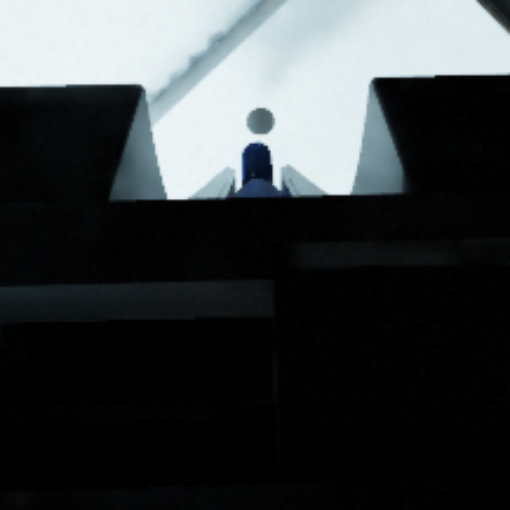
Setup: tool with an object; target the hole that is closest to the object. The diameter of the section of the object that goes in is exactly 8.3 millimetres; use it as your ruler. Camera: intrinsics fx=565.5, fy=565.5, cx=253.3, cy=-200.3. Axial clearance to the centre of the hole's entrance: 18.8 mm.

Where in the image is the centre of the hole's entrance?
x=260, y=121
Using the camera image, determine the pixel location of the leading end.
x=256, y=155
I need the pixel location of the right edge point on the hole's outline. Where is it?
x=275, y=121
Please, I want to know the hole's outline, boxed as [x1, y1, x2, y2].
[246, 108, 275, 135]
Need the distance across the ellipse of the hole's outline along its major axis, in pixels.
29 px
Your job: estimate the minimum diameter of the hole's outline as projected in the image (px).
26 px
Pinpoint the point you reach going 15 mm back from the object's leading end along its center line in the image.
x=257, y=190
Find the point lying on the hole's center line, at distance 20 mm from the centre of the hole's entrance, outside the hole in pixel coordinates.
x=262, y=170
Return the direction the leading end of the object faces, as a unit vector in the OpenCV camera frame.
[-0.02, 0.04, 1.00]
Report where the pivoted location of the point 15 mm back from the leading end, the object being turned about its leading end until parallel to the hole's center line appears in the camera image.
x=257, y=199
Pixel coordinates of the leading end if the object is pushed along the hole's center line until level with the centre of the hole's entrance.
x=255, y=111
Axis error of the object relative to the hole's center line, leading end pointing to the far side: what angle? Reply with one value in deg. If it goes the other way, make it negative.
+9
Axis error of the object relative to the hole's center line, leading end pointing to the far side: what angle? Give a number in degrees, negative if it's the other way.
+9
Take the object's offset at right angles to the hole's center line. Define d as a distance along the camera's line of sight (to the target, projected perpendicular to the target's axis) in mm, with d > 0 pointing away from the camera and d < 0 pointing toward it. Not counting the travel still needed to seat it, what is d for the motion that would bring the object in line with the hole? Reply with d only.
3.6
